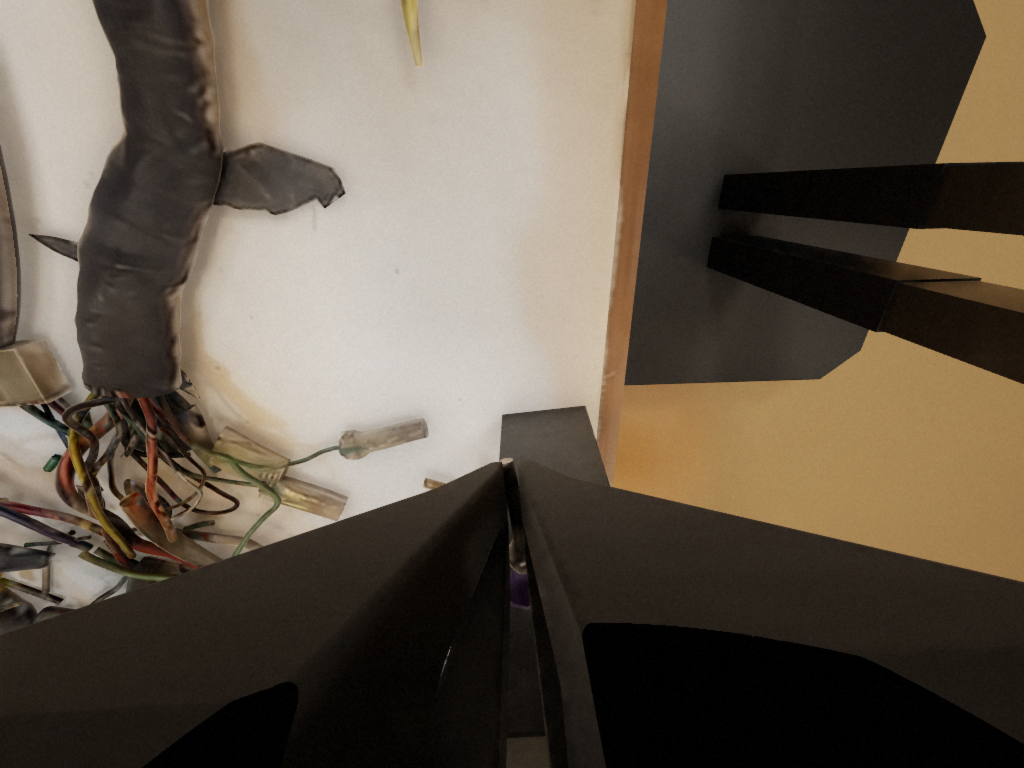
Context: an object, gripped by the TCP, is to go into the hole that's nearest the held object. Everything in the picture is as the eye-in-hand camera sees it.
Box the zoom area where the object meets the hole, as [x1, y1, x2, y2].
[420, 410, 660, 650]
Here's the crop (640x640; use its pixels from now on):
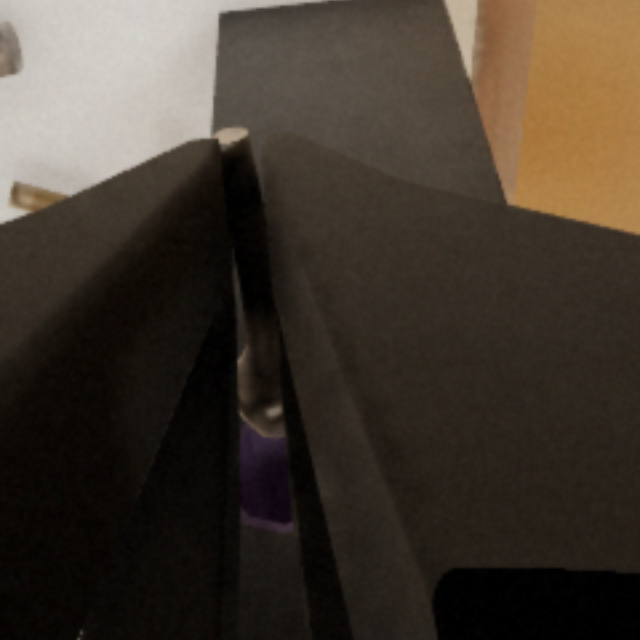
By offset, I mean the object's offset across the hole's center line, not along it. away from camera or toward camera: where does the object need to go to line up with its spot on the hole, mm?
away from camera, 2.0 mm
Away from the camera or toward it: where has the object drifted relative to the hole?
Toward it
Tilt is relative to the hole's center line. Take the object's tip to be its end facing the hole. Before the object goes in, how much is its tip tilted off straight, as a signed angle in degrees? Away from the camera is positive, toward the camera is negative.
-15°
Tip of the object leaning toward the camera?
Yes
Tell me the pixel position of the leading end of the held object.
[277, 423]
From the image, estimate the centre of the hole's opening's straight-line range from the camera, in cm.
10.7 cm
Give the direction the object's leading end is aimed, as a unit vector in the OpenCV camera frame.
[0.17, 0.96, 0.20]
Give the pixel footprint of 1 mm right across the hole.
11.1
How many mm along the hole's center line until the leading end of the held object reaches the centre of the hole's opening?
8.5 mm
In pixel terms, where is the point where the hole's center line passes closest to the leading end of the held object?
[272, 403]
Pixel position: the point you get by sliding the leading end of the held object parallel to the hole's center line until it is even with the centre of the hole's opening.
[288, 488]
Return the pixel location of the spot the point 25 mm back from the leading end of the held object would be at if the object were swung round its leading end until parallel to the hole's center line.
[236, 196]
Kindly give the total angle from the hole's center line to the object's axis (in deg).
15°
